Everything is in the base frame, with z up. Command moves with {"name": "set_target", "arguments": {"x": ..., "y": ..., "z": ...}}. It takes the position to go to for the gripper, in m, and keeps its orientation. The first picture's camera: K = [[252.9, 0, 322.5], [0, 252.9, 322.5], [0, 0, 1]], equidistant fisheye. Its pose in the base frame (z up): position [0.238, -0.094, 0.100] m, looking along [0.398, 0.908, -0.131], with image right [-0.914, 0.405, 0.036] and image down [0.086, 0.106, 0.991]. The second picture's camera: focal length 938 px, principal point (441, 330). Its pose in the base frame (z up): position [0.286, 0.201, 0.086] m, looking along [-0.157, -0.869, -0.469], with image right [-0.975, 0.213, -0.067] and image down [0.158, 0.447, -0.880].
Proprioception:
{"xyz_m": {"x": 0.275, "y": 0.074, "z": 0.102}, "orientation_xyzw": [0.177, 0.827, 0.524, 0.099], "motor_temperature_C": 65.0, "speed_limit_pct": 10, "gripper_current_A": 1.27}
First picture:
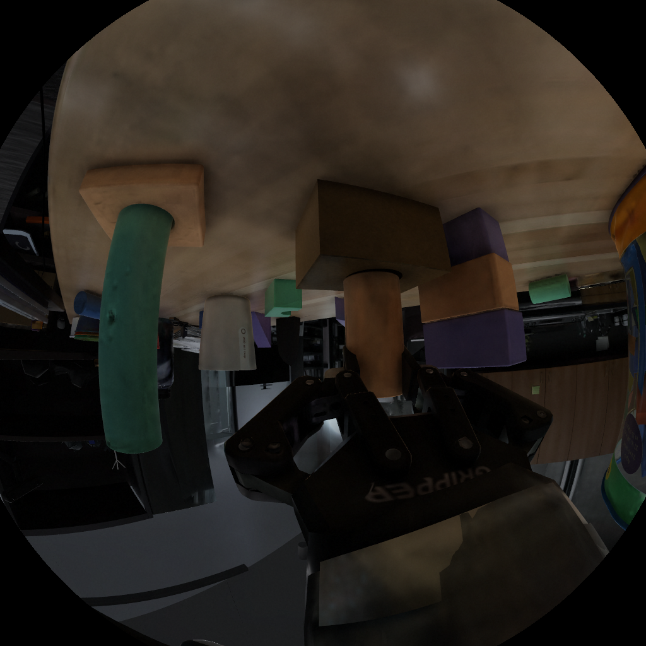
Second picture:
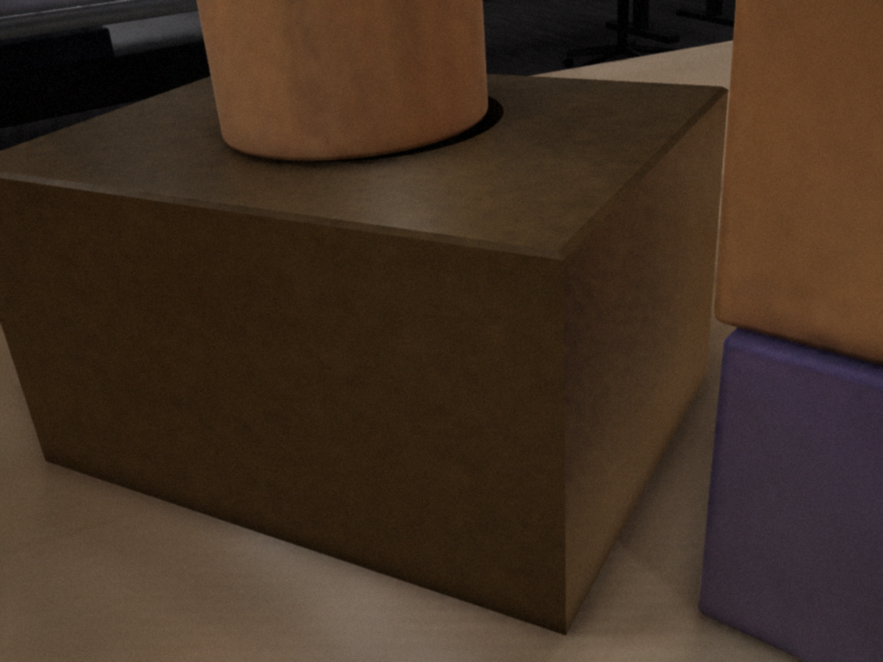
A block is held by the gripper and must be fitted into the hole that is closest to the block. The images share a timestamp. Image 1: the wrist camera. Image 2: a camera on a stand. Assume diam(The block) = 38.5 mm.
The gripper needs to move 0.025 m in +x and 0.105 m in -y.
{"name": "set_target", "arguments": {"x": 0.300, "y": -0.031, "z": 0.102}}
